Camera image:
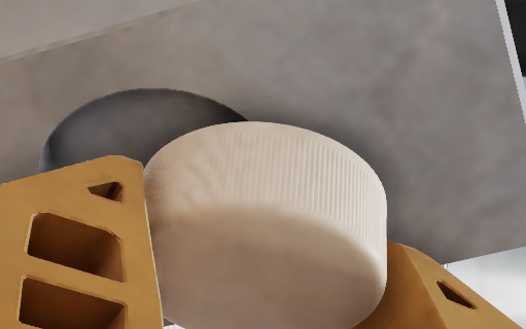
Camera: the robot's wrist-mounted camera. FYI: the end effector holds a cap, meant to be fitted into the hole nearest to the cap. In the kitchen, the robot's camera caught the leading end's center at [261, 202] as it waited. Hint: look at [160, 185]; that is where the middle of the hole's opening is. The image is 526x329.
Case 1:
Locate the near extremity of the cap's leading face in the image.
[271, 121]
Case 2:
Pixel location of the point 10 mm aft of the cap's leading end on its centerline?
[256, 261]
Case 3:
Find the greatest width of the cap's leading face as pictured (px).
247 px
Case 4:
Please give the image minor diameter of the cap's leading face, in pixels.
149 px
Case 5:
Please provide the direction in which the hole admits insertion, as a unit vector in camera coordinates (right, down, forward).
[0.01, -0.54, 0.84]
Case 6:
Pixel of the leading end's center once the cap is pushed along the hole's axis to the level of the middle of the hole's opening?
[261, 181]
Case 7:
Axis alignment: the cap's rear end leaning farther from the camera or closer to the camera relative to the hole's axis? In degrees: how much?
Farther, 11 degrees
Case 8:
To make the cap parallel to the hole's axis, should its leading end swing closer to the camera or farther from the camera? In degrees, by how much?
Farther, 11 degrees
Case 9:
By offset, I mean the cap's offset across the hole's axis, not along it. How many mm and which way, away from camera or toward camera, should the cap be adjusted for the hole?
2 mm away from the camera.
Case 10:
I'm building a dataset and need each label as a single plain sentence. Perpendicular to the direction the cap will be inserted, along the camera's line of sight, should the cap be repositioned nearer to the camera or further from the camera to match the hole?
It should be repositioned further from the camera.
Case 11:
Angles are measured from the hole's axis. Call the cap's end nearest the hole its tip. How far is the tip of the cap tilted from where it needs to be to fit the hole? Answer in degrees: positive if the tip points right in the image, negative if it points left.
+3°
